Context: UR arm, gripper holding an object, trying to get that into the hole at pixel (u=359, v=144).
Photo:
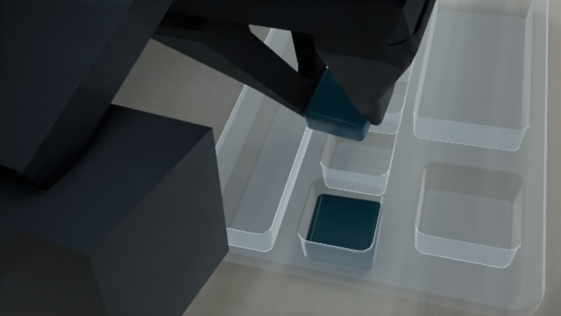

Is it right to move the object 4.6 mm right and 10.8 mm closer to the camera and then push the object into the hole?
Not yet. Tilt the object's tail end 4.2° right and 10.3° farther from the camera, pivoting on its leading end. Roll it 8.8° counterclockwise, as seen from its tail end. Then make that move, and push it straight in.
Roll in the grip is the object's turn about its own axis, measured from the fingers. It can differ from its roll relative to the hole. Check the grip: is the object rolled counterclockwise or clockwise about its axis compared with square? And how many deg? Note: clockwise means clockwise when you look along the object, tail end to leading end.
clockwise, 1.5°
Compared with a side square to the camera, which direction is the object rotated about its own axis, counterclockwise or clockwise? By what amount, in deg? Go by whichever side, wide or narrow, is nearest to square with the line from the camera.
clockwise, 28.3°
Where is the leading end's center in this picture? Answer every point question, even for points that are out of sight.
[344, 112]
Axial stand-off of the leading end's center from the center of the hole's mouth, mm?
3.5 mm
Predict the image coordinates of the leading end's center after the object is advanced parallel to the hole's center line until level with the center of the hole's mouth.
[345, 120]
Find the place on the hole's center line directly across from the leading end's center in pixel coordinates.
[359, 136]
